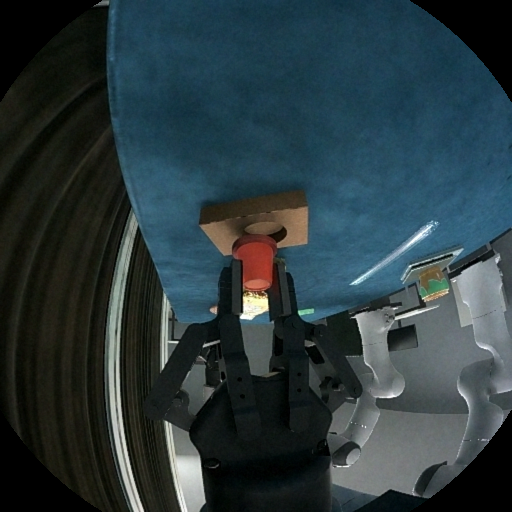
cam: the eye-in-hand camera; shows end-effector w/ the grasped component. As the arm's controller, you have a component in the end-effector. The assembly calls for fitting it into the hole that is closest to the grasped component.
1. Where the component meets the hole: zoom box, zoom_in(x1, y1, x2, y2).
zoom_in(190, 190, 300, 300)
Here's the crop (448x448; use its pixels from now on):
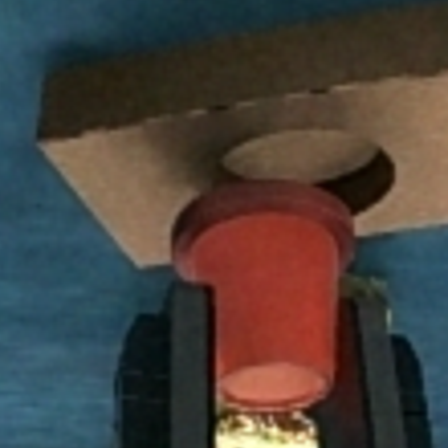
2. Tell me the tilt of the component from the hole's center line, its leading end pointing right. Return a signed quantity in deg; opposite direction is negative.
-0.6
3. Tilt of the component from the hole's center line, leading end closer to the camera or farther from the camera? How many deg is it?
6.0 deg farther
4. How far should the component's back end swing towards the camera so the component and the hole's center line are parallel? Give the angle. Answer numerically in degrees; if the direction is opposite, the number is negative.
-6.0
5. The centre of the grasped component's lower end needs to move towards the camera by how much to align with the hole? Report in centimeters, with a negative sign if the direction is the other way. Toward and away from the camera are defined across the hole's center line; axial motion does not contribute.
-0.3
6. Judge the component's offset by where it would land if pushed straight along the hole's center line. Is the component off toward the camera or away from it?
toward
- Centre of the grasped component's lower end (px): (262, 232)
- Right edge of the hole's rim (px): (395, 177)
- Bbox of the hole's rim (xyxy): [209, 129, 395, 227]
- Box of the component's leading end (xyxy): [170, 176, 353, 280]
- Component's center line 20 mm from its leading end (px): (268, 331)
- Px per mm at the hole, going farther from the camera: 2.7
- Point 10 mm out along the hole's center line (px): (306, 229)
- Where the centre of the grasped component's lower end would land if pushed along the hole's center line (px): (259, 177)
